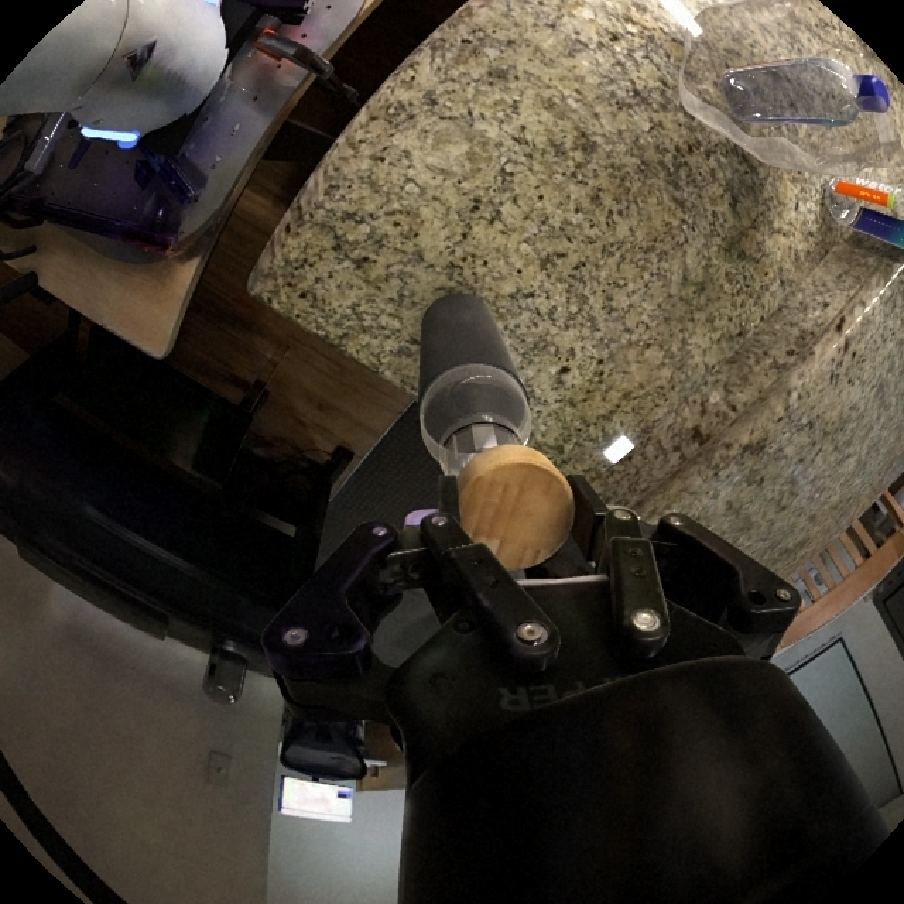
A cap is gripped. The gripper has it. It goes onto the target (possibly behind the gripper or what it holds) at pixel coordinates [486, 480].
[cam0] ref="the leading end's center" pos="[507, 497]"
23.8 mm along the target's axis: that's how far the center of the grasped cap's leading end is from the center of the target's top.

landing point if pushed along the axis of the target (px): [500, 463]
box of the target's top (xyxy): [444, 447, 527, 510]
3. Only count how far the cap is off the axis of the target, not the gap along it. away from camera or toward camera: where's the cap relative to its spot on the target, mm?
toward camera, 9.2 mm
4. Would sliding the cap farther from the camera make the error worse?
No
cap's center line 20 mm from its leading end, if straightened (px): [515, 530]
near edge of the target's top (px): [479, 447]
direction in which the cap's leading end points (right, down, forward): [-0.03, -0.26, 0.96]
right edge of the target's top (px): [527, 472]
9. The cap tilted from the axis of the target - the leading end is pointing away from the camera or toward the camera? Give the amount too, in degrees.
away, 22.2°
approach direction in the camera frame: [-0.05, -0.61, 0.79]
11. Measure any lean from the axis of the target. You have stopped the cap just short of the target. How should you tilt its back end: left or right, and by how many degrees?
Left, 3.5°
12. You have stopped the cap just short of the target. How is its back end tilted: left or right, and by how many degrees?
Right, 3.5°
